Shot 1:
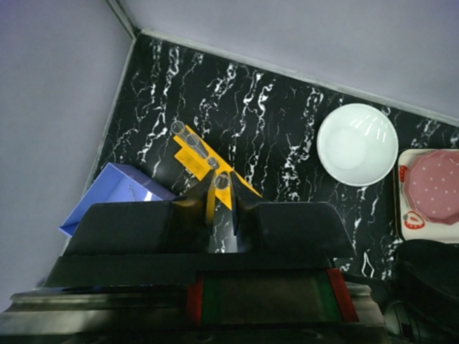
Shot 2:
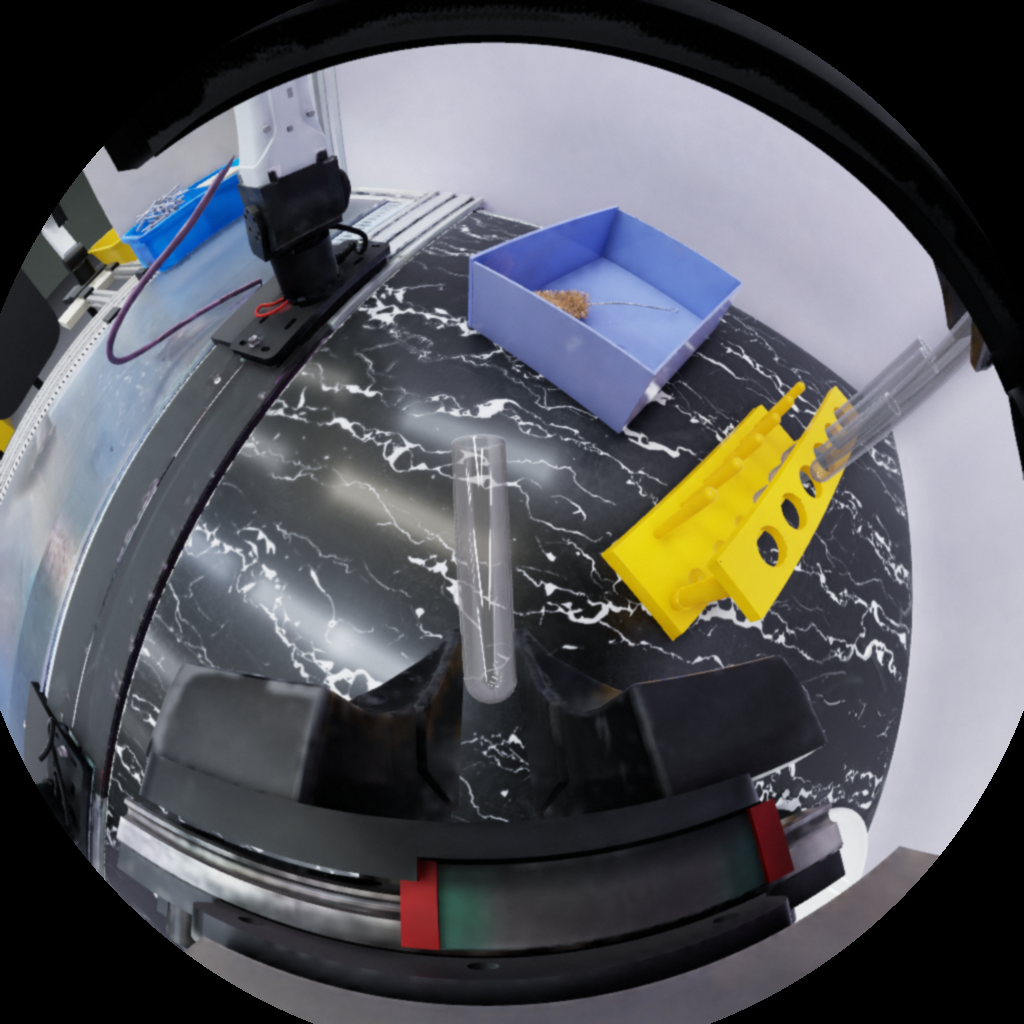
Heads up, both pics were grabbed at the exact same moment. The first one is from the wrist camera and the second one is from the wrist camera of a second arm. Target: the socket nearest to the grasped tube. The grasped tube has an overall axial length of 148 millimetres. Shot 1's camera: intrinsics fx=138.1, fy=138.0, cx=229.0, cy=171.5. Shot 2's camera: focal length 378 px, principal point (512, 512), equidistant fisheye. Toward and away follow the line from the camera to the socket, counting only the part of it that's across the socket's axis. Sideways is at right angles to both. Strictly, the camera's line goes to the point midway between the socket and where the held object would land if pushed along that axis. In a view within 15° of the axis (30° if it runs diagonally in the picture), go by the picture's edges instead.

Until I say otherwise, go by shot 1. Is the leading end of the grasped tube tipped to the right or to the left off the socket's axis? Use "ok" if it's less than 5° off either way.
ok

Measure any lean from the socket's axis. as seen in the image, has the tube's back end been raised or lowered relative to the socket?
it's been lowered.
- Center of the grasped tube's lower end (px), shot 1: (224, 174)
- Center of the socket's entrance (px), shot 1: (226, 175)
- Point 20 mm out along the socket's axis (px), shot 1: (226, 175)
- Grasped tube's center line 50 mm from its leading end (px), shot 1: (223, 176)
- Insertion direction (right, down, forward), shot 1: [-0.03, 0.03, 1.00]
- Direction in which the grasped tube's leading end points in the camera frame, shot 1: [-0.02, -0.03, 1.00]
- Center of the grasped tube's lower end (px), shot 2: (813, 475)
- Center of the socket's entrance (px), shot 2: (811, 481)
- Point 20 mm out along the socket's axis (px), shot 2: (833, 466)
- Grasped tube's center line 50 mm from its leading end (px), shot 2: (866, 433)
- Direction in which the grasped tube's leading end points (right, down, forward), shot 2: [-0.03, 0.38, 0.92]
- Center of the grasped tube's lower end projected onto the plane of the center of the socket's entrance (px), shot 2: (811, 476)
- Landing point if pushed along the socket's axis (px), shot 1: (224, 174)
